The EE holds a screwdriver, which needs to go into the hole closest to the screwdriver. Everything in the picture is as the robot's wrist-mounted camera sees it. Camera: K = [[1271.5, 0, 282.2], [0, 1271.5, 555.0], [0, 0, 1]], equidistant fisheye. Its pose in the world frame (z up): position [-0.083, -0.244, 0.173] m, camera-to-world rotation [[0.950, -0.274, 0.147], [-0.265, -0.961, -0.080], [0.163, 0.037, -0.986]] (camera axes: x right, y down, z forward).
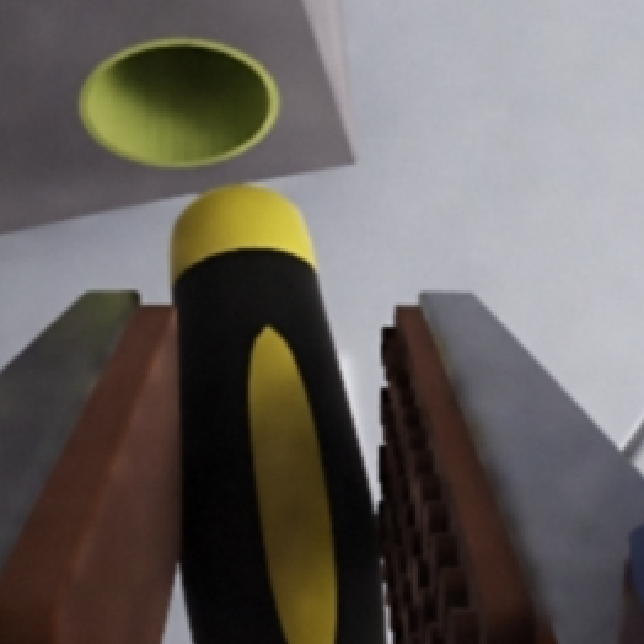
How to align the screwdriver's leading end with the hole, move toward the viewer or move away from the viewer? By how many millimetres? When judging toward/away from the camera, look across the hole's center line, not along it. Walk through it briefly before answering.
Leading end at [234, 209], hole at [179, 106]
Gap along the axis ≈ 9.1 mm
Pushed straight in, it lands at [231, 137]
Its miss has a component of 32.2 px away from the viewer
Scale that way ≈ 6.46 px/mm
Offset = 32.2 / 6.46 = 5.0 mm
=> toward, 5.0 mm
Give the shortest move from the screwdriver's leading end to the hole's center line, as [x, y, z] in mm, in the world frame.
[-4.9, 3.2, 4.0]
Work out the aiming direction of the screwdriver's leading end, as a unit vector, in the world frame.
[0.19, 0.89, -0.40]
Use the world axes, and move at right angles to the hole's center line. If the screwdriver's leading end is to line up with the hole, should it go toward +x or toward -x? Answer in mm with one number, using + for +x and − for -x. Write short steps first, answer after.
Move to the right ≈ -5.1 mm, along [0.97, -0.24, 0.11]
Move away from the viewer ≈ -5.0 mm, along [0.01, -0.40, -0.92]
x: -5.1 × 0.97 + -5.0 × 0.01 = -5.0 mm
=> -5.0
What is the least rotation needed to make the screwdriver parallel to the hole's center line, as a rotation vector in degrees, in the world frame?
[1, -2, -4]
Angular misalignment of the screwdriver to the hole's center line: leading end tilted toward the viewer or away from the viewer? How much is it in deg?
away, 1°
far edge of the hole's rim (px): [181, 162]
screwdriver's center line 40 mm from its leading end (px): [286, 605]
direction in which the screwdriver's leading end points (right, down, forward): [-0.12, -0.93, 0.35]
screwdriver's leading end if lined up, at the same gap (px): [179, 180]
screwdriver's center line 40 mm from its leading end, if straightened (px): [250, 609]
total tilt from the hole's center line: 4°
